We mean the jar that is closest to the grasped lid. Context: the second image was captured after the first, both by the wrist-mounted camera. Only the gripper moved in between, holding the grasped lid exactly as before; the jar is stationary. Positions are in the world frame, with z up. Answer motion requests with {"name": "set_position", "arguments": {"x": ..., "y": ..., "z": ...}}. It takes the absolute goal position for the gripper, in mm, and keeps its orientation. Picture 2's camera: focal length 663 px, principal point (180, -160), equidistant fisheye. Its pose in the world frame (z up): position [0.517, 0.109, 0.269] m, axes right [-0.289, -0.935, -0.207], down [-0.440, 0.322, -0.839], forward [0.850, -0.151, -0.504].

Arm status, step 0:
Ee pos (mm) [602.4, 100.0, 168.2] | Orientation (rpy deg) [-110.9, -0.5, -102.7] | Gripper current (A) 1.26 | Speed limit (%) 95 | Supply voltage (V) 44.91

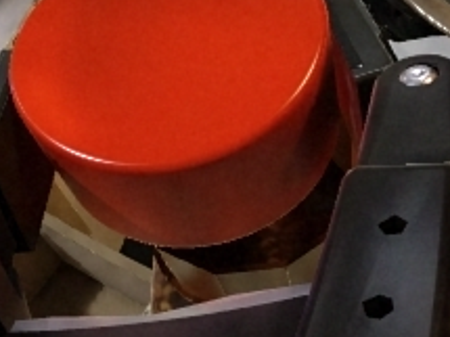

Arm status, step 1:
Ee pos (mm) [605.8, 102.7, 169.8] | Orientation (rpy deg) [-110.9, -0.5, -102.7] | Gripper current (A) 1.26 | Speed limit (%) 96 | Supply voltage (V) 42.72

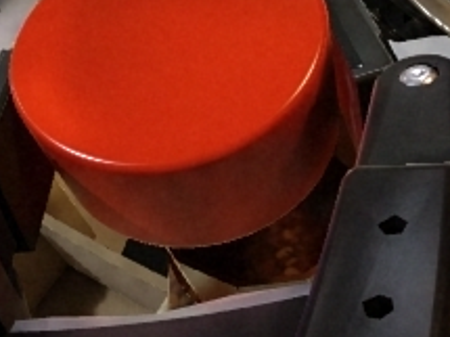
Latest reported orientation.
[-110.9, -0.5, -102.7]
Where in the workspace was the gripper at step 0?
[602.4, 100.0, 168.2]
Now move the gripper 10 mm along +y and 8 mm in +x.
{"name": "set_position", "arguments": {"x": 613.8, "y": 112.7, "z": 169.8}}
